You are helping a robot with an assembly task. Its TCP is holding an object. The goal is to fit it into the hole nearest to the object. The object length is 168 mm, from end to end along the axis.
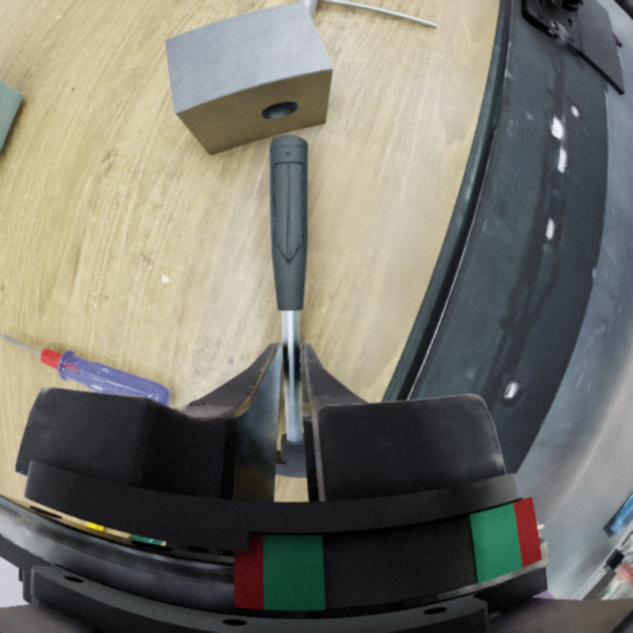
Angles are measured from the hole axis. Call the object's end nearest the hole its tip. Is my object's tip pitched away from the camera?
Yes.

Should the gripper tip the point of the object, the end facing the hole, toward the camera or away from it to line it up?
Toward the camera

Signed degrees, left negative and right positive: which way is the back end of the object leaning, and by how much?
-15°

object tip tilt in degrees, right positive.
15

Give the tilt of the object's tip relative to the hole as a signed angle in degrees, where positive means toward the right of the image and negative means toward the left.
+15°

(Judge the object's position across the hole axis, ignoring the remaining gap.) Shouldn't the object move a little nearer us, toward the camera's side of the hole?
No
